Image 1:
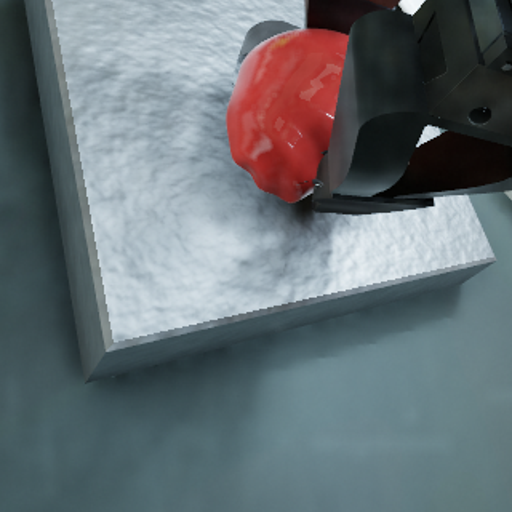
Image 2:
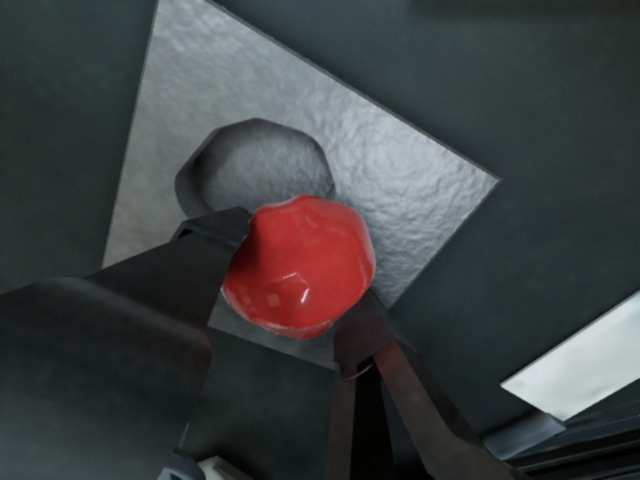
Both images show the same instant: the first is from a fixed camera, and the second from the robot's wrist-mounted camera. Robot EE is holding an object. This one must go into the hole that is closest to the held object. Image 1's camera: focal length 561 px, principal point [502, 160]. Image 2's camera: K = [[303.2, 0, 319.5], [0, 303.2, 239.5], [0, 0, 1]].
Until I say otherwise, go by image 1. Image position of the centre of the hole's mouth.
[317, 89]
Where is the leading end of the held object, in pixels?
[316, 130]
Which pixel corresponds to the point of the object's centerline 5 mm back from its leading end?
[325, 122]
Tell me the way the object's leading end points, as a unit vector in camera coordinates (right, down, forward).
[-0.70, 0.45, 0.56]
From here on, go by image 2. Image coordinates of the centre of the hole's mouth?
[259, 202]
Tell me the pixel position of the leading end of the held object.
[300, 265]
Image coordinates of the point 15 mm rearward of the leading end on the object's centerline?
[302, 291]
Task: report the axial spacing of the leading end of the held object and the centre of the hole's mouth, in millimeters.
8.5
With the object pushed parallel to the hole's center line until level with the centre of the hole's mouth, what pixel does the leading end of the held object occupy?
[301, 252]
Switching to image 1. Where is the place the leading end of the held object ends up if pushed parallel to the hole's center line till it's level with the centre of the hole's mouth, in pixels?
[303, 146]
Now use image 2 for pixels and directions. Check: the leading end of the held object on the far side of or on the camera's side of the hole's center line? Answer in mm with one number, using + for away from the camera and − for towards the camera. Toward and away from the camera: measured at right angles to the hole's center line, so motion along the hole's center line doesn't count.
+16.2
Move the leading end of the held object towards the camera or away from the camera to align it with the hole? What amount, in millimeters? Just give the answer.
16.2 mm towards
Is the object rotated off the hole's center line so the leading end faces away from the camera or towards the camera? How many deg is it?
2.6° away
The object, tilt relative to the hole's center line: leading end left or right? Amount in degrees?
5.6° left
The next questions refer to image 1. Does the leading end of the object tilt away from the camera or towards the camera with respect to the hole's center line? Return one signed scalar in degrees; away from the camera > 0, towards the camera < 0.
+1.0
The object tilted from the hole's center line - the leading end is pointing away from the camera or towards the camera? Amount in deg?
1.0° away
